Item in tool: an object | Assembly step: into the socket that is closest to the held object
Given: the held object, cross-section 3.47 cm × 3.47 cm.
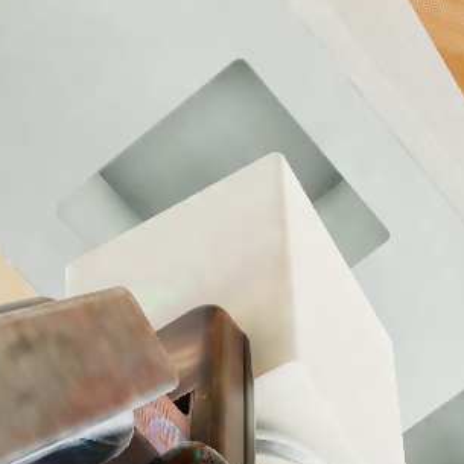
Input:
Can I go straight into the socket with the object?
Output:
Not yet. Twist the object 9.8° counterclockwise, as seen from its back end. Then guide it straight in.

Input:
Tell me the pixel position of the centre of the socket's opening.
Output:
(223, 222)

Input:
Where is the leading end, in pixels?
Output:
(230, 304)

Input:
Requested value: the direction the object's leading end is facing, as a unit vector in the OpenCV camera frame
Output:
[-0.03, -0.44, 0.90]

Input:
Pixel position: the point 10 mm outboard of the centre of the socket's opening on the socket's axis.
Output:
(225, 246)

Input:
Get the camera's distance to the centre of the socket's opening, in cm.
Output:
26.4 cm

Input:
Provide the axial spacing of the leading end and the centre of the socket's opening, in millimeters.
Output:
33.3

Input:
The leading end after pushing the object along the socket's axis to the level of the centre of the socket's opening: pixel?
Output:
(223, 221)
